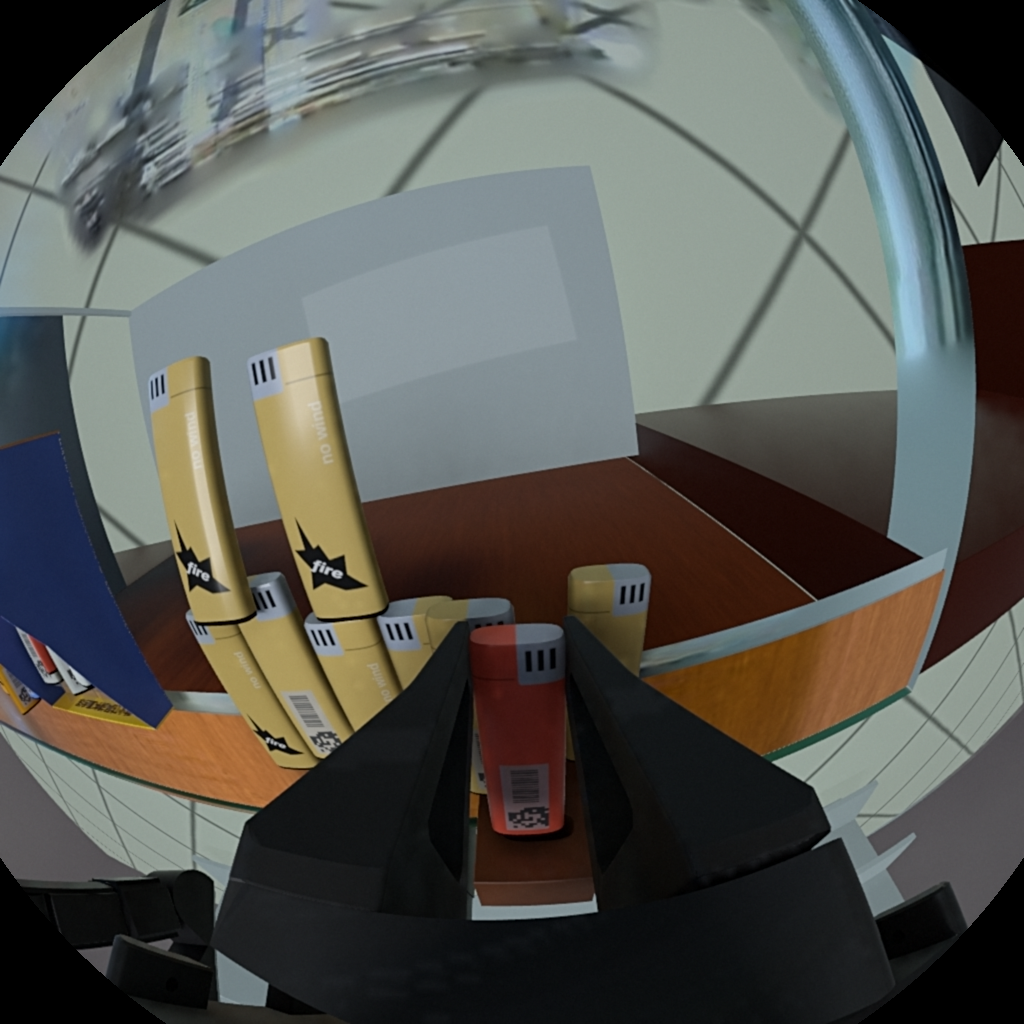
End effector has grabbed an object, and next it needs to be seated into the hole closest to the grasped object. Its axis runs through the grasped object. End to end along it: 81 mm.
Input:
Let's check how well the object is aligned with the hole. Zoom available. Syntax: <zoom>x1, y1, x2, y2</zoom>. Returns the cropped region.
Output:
<zoom>410, 620, 710, 920</zoom>
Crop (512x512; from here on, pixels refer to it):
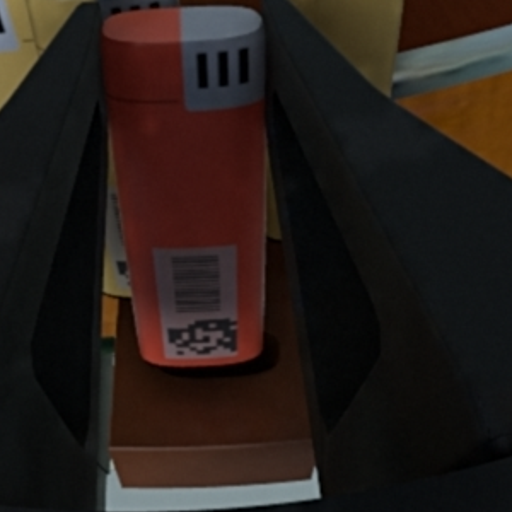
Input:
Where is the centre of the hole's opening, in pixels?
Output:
x=218, y=353
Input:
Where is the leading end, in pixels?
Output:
x=201, y=349
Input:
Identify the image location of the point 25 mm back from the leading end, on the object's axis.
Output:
x=196, y=275
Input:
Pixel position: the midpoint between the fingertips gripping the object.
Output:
x=181, y=28
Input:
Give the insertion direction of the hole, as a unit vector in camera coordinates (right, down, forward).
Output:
[0.05, 0.95, 0.31]
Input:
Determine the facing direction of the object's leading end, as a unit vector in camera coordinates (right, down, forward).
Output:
[0.06, 0.98, 0.21]
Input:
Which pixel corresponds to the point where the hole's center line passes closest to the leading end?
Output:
x=218, y=347
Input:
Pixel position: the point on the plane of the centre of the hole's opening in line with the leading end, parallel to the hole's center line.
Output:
x=201, y=355
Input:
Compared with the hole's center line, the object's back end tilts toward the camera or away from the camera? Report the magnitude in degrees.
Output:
away, 6.0°
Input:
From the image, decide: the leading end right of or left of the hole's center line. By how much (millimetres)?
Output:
left, 3.4 mm
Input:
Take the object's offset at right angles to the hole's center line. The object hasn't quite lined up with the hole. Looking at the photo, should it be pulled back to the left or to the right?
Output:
It should be pulled back to the right.
